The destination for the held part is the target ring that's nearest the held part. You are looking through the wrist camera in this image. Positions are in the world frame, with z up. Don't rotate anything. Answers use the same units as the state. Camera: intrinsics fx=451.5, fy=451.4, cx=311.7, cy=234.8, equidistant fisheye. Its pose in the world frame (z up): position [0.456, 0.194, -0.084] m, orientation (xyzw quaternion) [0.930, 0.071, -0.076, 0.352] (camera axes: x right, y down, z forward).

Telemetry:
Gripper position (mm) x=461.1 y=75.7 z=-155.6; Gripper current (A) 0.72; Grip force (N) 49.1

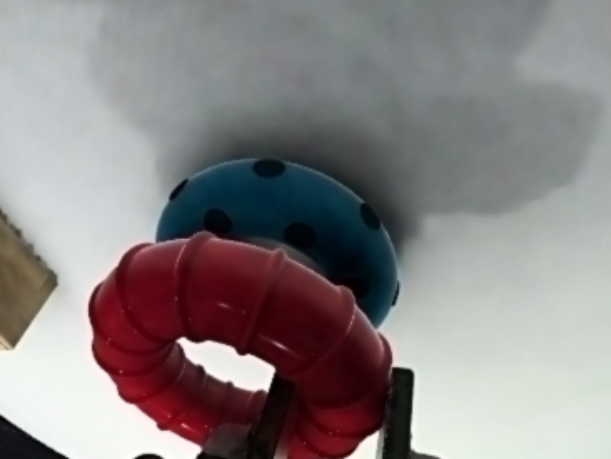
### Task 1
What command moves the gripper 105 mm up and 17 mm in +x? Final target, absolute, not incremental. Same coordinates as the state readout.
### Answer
x=478.1 y=75.7 z=-50.6
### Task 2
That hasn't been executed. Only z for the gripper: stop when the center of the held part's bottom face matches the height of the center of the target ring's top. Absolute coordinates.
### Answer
x=461.1 y=75.7 z=-177.6
